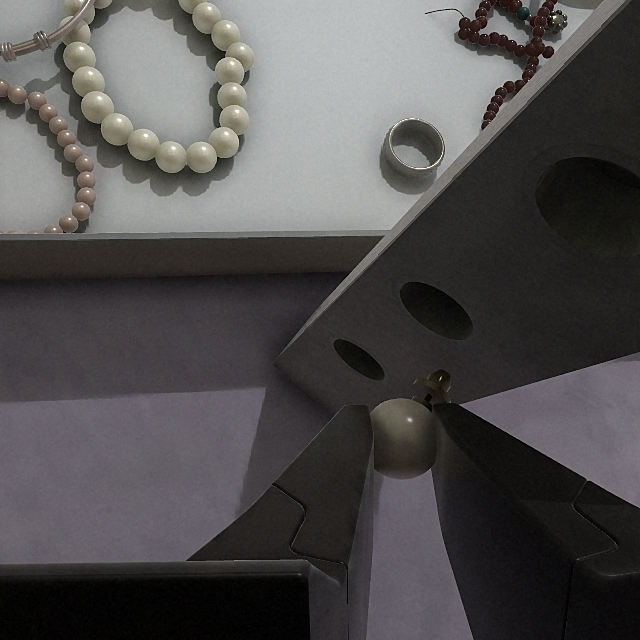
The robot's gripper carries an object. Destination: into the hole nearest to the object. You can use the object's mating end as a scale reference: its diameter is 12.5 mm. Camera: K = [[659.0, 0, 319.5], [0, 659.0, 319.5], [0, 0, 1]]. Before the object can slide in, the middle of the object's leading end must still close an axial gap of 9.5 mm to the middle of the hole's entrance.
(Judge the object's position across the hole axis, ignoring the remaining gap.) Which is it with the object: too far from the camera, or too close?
Too close to the camera, 1.8 mm.
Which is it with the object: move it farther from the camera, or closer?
Move it farther from the camera, 1.8 mm.
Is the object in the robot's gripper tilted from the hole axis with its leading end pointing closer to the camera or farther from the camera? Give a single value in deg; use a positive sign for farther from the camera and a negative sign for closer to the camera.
0
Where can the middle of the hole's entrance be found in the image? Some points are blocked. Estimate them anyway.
[435, 311]
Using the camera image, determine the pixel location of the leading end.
[445, 372]
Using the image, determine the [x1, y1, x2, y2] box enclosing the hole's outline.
[400, 281, 473, 339]
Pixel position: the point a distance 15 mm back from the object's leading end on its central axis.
[397, 443]
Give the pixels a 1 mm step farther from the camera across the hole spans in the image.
2.6
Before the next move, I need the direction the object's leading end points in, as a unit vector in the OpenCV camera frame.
[0.58, -0.73, 0.35]
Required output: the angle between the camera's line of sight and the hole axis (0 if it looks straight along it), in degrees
63
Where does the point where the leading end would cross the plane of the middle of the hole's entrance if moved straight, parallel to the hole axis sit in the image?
[473, 331]
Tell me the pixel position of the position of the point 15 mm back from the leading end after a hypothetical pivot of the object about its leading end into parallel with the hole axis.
[397, 443]
